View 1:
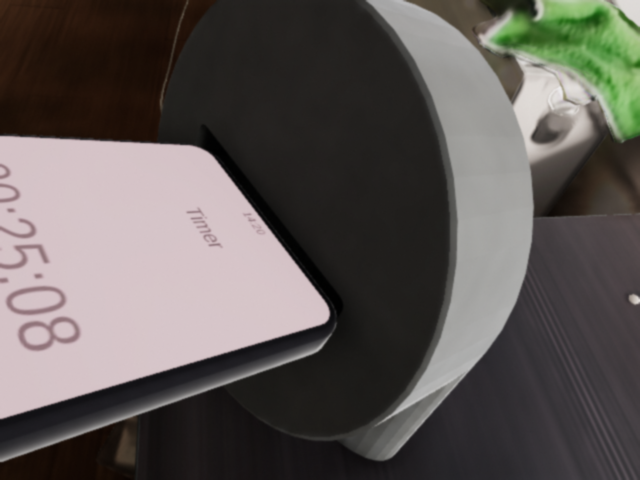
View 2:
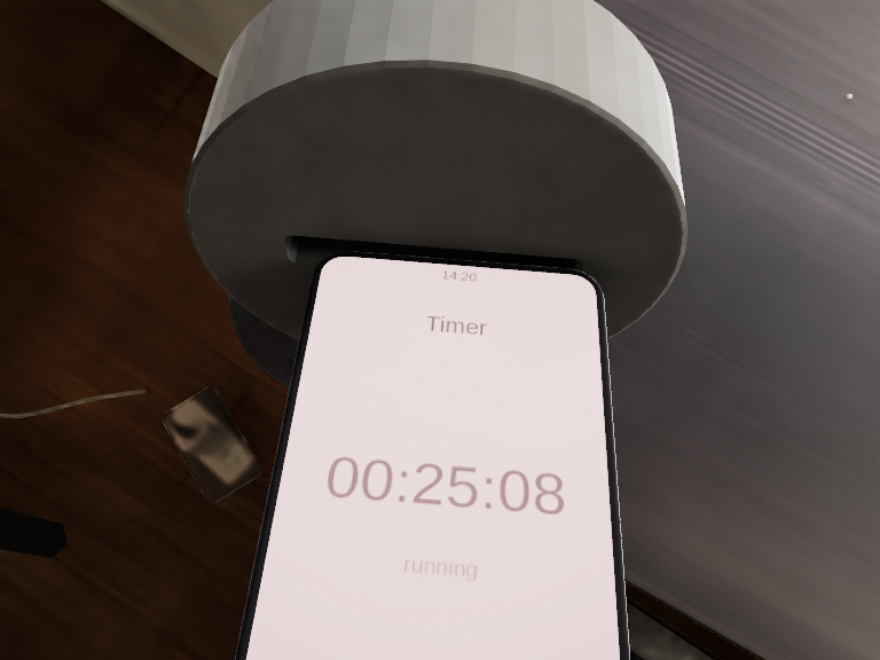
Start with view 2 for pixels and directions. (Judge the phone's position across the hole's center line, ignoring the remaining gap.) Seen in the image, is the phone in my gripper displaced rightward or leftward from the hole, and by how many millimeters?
Rightward, 6.9 mm
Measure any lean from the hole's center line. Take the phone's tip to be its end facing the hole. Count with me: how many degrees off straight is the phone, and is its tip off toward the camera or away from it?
3 degrees, away from the camera.
